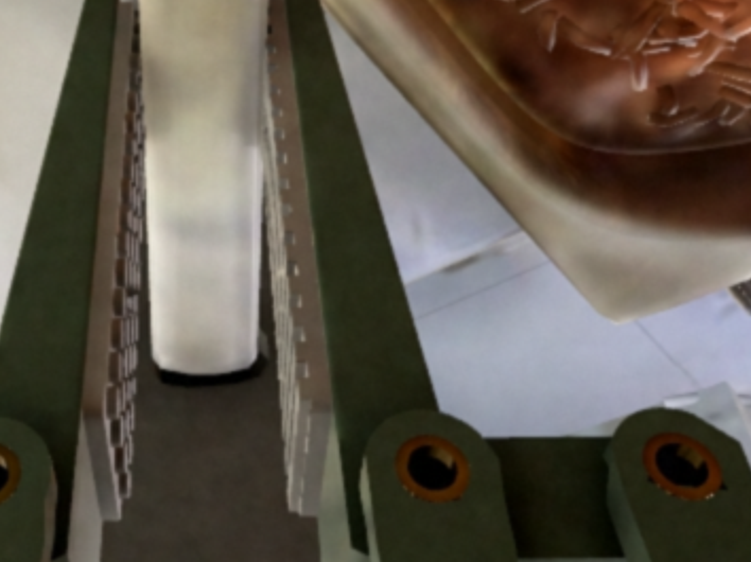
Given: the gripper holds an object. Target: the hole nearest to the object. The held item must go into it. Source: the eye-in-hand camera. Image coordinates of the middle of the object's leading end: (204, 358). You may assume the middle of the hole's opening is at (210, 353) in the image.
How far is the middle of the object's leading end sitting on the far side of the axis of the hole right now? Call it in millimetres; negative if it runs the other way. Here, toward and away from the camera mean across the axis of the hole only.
-7.9

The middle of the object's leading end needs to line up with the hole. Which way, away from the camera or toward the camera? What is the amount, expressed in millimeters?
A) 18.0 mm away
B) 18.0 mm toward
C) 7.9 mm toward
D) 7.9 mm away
D

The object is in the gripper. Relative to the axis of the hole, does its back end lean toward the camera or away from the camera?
Toward

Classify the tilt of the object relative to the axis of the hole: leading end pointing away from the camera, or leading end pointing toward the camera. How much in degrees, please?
Away, 5.6°

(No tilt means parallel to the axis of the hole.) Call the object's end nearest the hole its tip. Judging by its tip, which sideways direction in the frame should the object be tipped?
Right

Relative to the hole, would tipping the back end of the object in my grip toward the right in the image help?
No

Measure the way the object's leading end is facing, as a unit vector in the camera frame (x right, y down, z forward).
[0.02, 0.64, 0.77]

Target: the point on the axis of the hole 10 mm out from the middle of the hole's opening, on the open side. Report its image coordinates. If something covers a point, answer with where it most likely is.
(204, 328)

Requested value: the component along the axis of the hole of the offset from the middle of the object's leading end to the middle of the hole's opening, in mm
10.7 mm

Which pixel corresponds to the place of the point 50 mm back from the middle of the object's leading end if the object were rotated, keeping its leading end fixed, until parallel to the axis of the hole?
(170, 204)

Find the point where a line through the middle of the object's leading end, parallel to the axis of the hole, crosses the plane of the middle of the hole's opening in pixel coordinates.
(210, 384)
